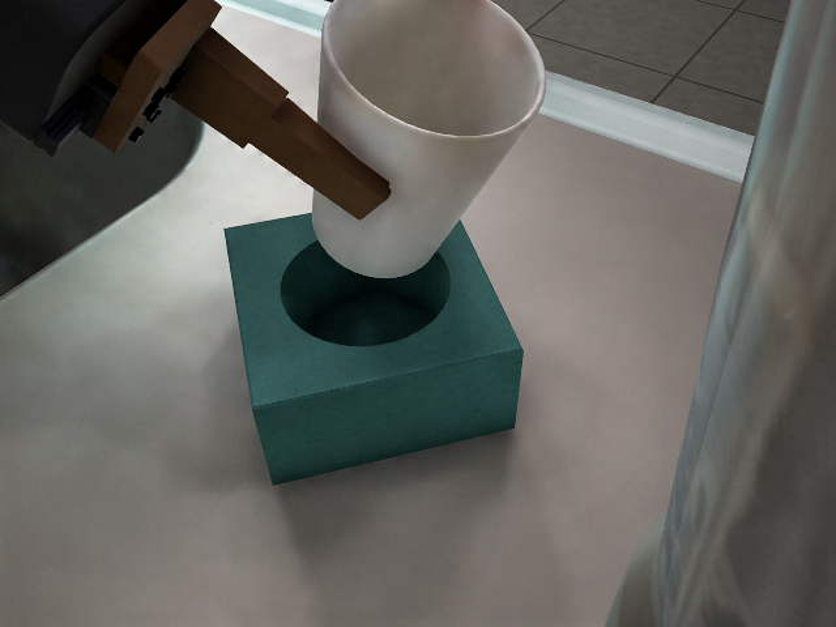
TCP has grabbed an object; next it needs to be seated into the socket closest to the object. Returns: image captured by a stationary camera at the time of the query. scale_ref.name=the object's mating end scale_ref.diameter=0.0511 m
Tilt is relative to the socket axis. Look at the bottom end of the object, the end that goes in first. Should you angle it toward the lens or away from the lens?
toward

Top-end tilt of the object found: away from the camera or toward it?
The top end is tilted 14° toward the camera.

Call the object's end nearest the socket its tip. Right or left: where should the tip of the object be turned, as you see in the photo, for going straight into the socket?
right

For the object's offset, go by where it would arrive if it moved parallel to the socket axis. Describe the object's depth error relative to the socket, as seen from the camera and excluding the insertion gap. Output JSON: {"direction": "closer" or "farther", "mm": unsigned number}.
{"direction": "farther", "mm": 17.9}

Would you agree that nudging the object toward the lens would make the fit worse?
No

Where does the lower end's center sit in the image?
(376, 224)

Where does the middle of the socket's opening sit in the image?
(365, 282)

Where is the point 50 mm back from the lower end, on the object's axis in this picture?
(413, 121)

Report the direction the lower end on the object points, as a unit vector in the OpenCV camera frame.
[-0.26, 0.50, 0.83]

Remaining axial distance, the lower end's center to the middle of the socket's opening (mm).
9.5 mm

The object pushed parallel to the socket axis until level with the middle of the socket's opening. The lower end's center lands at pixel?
(377, 245)

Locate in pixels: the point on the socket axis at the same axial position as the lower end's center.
(363, 261)

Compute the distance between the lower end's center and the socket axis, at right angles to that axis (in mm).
18.6 mm
